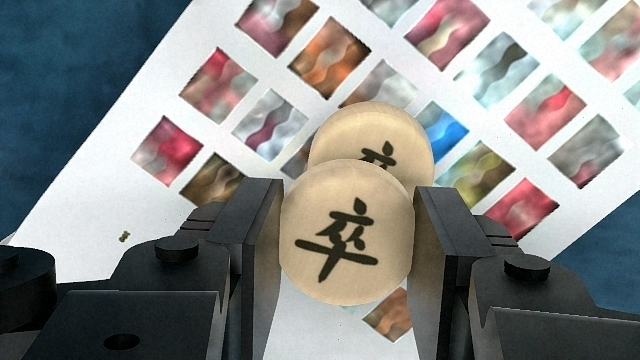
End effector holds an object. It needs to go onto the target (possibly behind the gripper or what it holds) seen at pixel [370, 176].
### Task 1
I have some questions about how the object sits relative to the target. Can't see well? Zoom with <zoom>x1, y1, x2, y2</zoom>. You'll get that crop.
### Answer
<zoom>180, 30, 500, 350</zoom>
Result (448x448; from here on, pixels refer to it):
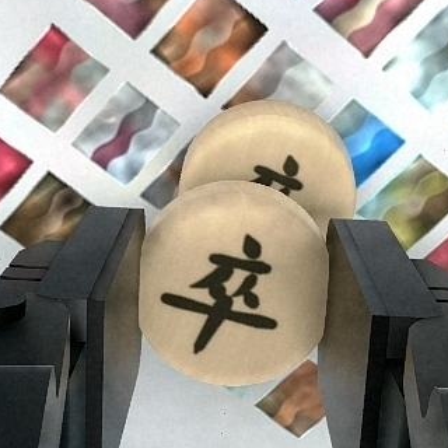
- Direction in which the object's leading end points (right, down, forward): [0.04, -0.28, 0.96]
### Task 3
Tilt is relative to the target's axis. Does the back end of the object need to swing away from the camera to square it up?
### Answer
Yes
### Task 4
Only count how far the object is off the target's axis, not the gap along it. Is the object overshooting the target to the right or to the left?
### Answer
left
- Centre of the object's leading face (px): (233, 270)
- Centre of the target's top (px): (266, 204)
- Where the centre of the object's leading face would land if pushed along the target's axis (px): (235, 230)
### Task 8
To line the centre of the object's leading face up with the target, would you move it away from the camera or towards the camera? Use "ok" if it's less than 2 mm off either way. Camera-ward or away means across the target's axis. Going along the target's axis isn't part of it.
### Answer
Towards
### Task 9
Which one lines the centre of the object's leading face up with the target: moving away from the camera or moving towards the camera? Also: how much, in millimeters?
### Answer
Towards, 4 mm
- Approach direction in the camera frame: [0.07, -0.44, 0.90]
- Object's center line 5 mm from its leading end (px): (232, 283)
